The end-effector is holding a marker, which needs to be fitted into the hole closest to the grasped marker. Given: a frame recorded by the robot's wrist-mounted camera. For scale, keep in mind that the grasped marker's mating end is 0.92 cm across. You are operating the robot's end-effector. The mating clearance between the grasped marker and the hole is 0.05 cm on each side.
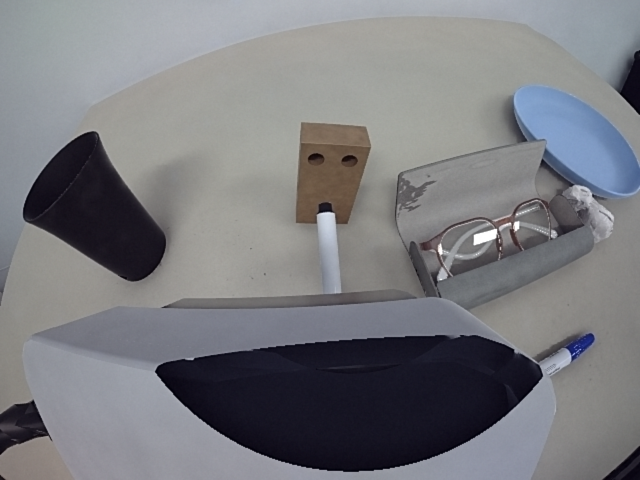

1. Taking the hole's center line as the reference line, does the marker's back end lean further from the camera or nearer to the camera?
Further

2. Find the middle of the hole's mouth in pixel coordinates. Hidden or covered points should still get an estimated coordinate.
(316, 159)

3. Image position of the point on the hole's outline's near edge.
(315, 153)

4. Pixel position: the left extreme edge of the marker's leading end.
(317, 204)

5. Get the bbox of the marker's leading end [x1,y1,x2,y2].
[317, 201, 332, 205]

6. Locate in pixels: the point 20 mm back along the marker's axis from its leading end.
(328, 242)

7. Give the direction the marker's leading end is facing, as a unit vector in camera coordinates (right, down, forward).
[-0.08, -0.98, 0.17]

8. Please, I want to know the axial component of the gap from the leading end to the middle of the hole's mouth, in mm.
36.2

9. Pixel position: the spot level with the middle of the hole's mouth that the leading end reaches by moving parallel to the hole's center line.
(321, 156)
